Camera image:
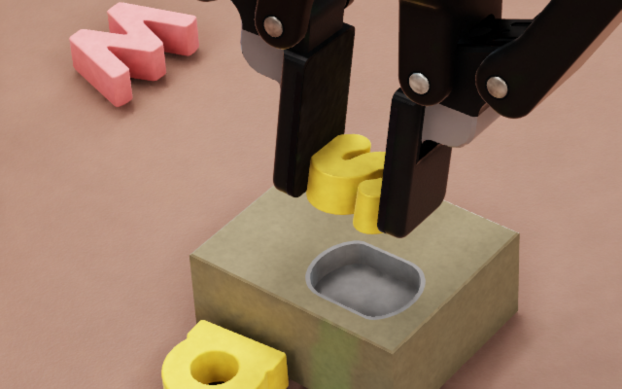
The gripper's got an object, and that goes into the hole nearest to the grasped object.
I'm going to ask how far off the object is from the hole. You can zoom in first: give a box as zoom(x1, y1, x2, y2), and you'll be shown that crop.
zoom(240, 160, 460, 380)
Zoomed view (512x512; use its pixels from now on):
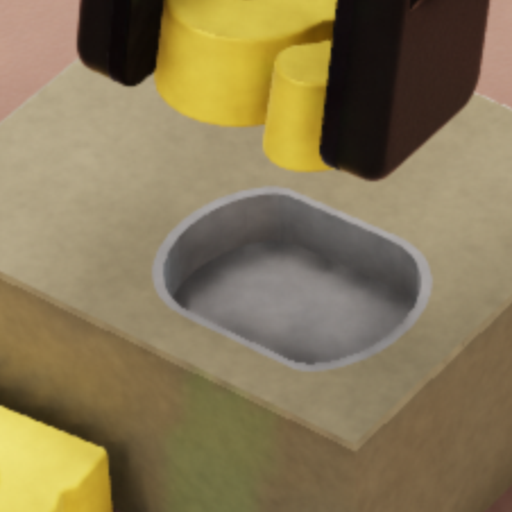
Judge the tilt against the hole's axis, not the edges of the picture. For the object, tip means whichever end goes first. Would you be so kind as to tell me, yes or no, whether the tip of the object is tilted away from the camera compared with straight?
No
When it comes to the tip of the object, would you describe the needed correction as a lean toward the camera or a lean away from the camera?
Away
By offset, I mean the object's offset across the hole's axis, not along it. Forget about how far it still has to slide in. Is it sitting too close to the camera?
No
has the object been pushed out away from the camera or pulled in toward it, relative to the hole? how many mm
pushed out away from the camera, 1 mm
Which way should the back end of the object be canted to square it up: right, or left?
It should be canted left.
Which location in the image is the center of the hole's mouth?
(291, 276)
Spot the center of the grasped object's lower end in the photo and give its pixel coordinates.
(277, 97)
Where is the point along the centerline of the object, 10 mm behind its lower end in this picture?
(289, 15)
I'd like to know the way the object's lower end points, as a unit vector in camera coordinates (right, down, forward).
[-0.11, 0.81, 0.57]
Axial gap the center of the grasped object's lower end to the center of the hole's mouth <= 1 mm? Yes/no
No
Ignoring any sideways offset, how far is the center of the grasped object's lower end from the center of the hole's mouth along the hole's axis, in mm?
23 mm
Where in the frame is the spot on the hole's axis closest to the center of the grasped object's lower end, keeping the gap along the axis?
(284, 105)
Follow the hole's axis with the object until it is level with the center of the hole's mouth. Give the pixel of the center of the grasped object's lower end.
(284, 268)
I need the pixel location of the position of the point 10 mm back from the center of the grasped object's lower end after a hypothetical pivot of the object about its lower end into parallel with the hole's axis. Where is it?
(274, 19)
